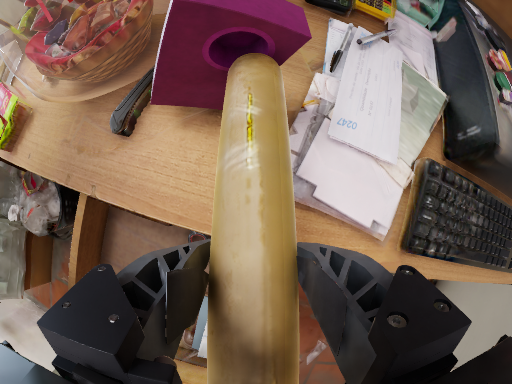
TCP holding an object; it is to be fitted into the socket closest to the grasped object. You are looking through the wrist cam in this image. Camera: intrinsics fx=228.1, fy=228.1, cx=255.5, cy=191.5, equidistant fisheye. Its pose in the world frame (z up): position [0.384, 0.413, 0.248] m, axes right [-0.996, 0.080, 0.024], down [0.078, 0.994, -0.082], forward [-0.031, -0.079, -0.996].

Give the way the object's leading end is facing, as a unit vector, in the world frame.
[-0.09, -0.94, -0.32]
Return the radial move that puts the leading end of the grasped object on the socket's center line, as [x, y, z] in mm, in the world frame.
[11.8, 0.0, 18.8]
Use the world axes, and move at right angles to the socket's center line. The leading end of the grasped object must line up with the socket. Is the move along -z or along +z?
+z
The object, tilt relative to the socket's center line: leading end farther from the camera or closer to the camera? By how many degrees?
19° farther
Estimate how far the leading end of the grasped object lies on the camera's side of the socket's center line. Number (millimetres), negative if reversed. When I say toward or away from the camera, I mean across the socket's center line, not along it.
-19.2
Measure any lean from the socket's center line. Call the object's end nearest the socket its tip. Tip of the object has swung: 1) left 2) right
2
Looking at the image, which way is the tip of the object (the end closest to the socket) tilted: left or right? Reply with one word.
right
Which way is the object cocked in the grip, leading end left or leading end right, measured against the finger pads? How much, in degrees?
0°
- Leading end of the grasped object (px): [255, 73]
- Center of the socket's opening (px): [238, 51]
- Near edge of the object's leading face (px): [254, 52]
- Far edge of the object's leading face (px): [255, 91]
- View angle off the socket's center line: 50°
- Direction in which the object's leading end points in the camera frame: [0.00, -0.92, 0.40]
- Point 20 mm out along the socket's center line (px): [240, 72]
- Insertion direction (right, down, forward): [-0.08, -0.99, 0.08]
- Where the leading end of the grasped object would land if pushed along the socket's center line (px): [254, 64]
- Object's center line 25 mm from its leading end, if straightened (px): [257, 99]
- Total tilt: 20°
